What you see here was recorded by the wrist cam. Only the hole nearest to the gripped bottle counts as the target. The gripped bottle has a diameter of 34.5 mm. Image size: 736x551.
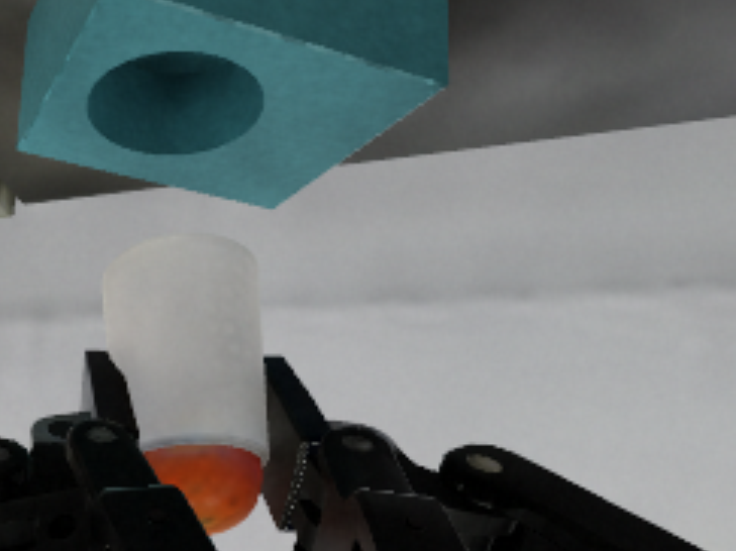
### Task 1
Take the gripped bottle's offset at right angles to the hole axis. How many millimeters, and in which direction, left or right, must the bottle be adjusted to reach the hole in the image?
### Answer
3 mm, left
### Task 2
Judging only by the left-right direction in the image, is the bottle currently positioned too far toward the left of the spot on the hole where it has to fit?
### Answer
No
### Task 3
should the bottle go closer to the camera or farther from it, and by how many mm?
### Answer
closer to the camera, 14 mm
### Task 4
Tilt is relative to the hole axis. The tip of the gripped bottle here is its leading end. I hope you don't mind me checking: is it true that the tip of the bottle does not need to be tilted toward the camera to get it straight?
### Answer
No
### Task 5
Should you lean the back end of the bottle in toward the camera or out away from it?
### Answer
away
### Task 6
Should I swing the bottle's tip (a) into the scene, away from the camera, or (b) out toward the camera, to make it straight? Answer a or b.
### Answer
b
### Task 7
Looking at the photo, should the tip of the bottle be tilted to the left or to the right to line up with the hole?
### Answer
To the right.
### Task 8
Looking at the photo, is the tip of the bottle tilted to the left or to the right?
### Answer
To the left.
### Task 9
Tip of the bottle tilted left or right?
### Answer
Left
